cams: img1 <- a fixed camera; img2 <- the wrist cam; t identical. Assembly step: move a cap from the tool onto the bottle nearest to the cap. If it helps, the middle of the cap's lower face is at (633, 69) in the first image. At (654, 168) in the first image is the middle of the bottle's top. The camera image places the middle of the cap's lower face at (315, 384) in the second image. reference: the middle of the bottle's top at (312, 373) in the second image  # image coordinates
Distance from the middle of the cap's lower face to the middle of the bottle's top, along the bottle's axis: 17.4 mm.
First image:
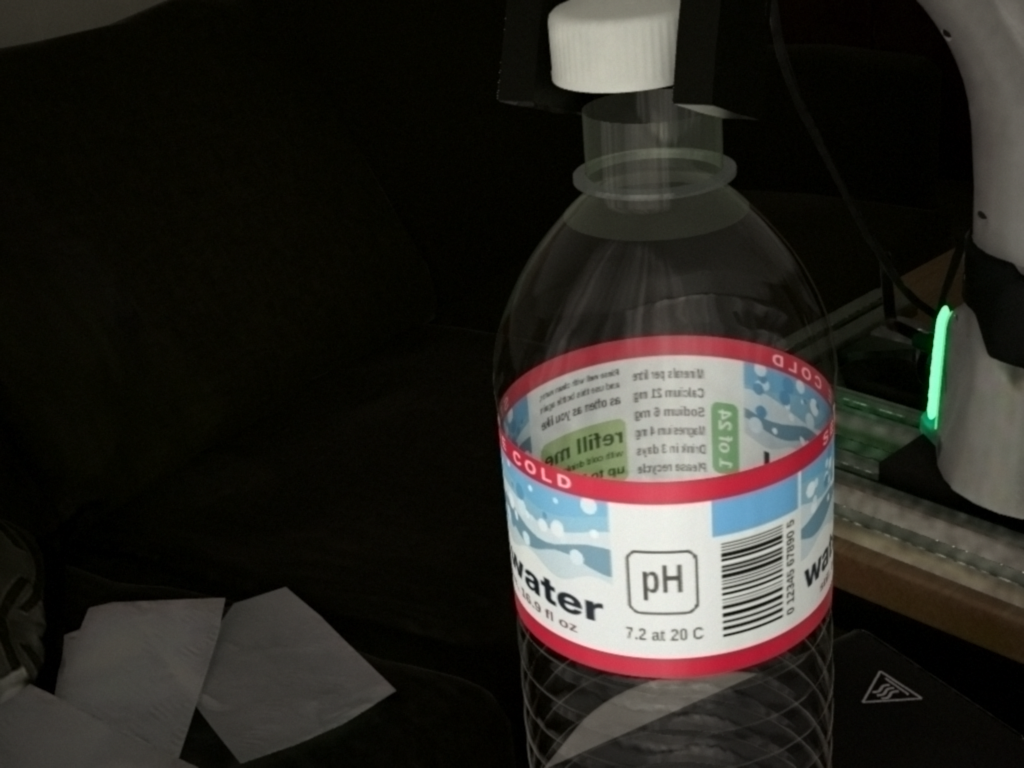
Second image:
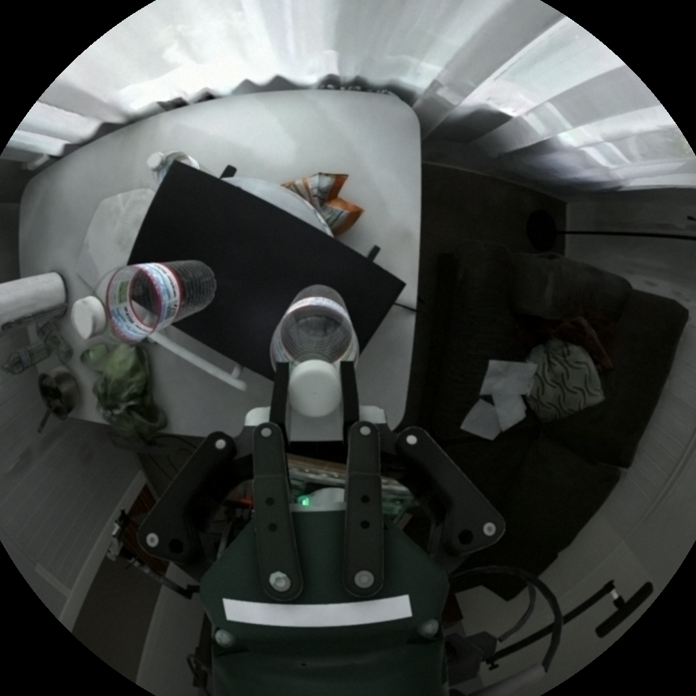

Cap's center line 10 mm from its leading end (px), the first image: (628, 10)
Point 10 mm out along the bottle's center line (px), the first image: (651, 111)
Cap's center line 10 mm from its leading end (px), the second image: (315, 393)
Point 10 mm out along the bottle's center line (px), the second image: (311, 381)
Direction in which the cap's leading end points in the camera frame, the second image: [-0.10, -0.30, 0.95]
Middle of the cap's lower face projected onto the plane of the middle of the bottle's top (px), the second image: (315, 371)
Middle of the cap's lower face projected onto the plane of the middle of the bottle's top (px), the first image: (638, 169)
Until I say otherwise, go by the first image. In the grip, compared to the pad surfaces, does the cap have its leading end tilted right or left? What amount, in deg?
0°
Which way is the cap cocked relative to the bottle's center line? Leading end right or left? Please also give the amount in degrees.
Right, 1°
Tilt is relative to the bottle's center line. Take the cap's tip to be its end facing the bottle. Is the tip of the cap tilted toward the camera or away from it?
away
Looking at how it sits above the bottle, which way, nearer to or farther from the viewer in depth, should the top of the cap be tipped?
Away from the viewer
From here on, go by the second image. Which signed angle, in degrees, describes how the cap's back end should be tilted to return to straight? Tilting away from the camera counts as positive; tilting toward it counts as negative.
+2°
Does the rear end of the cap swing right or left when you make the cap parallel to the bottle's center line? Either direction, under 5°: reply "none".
none
